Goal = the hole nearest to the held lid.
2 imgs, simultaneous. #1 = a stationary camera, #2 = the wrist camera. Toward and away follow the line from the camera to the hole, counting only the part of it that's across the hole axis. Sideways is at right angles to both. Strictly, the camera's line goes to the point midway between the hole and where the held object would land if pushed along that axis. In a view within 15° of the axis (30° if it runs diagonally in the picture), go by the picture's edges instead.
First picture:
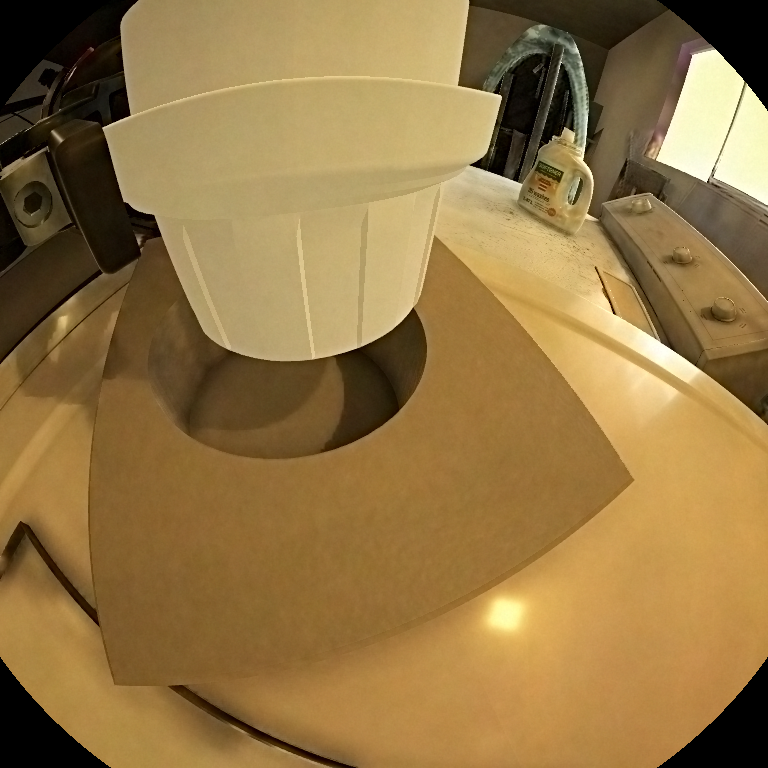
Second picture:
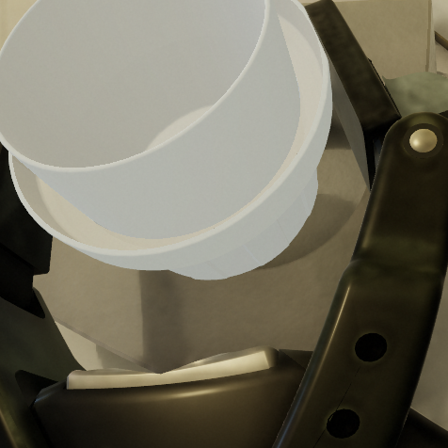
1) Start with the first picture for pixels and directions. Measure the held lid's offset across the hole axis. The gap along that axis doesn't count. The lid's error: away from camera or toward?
Away from the camera.

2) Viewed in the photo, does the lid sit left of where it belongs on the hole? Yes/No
No

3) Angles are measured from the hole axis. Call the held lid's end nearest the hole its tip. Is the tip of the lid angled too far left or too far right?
Too far right

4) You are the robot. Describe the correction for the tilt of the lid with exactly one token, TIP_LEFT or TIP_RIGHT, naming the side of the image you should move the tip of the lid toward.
TIP_LEFT

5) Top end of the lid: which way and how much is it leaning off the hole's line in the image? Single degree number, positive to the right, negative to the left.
-5°

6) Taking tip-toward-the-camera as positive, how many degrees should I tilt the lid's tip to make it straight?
2 degrees

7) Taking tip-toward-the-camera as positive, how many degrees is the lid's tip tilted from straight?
-2 degrees
